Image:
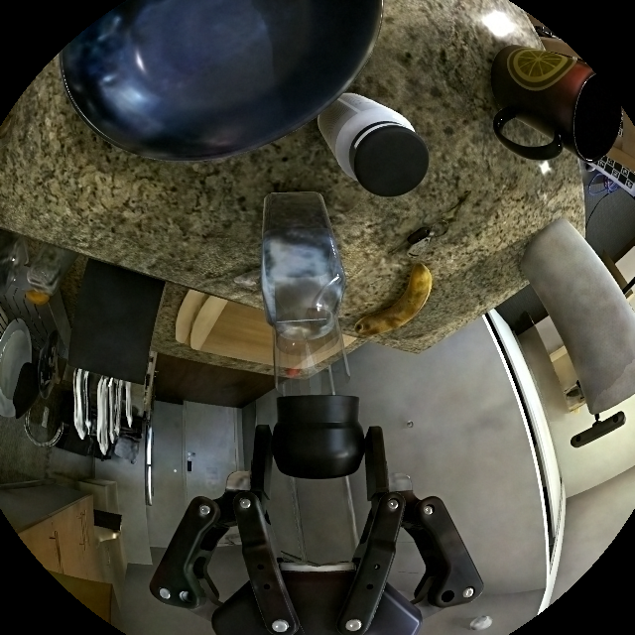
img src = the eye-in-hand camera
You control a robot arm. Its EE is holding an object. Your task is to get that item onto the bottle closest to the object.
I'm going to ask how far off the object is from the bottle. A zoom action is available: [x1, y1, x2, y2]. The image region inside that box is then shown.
[240, 340, 420, 520]
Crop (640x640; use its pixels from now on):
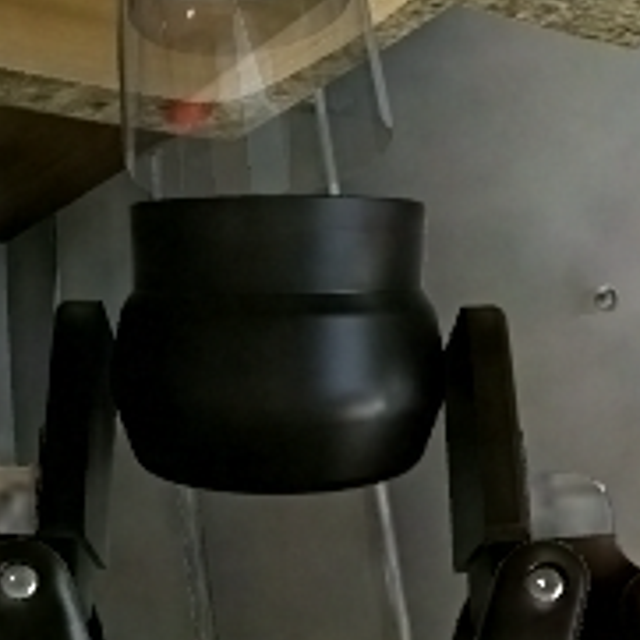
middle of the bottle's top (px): [261, 164]
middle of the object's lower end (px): [277, 208]
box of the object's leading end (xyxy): [128, 195, 426, 218]
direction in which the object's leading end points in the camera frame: [0.00, -0.92, 0.39]
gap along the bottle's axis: 8 mm
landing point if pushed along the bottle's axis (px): [271, 164]

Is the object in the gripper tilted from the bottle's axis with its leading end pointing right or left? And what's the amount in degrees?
right, 7°

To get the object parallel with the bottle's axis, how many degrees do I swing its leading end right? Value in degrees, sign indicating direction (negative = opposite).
-7

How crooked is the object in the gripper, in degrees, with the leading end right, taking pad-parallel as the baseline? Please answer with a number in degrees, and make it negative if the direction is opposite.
0

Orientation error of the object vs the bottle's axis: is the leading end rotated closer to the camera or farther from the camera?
closer

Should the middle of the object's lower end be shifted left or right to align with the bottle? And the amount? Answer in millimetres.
left, 2 mm

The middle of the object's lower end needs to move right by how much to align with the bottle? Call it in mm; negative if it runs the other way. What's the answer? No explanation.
-2

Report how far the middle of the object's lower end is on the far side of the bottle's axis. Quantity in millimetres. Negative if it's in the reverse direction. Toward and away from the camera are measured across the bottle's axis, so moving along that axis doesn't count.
+1
